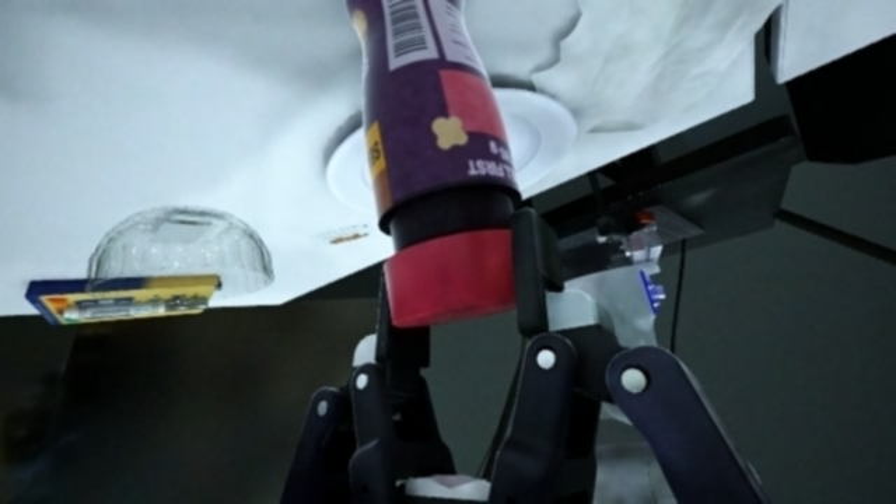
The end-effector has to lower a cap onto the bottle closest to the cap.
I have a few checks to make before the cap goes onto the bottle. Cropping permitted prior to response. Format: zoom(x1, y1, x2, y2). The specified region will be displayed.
zoom(340, 180, 600, 440)
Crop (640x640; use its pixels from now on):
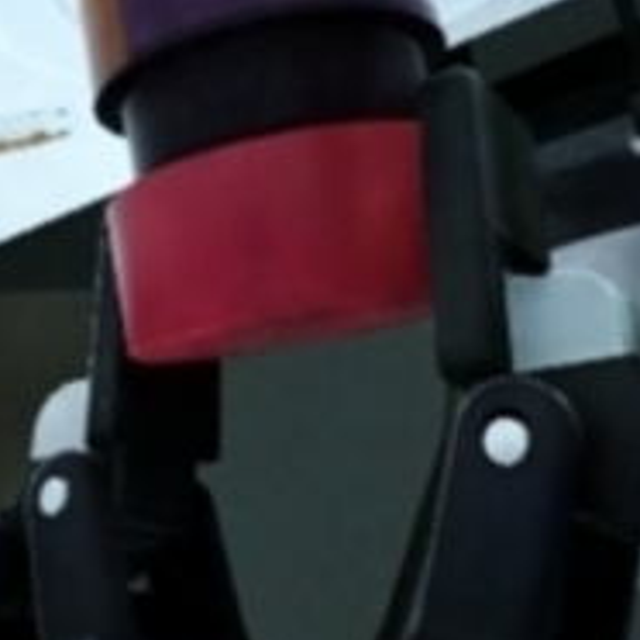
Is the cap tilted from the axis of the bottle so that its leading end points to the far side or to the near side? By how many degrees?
0°
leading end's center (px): [288, 182]
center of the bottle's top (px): [287, 165]
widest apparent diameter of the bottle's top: 310 px
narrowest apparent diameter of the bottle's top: 77 px
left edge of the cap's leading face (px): [111, 217]
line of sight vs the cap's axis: 77°
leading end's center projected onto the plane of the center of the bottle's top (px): [284, 166]
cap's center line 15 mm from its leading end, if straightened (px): [310, 290]
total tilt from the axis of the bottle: 1°
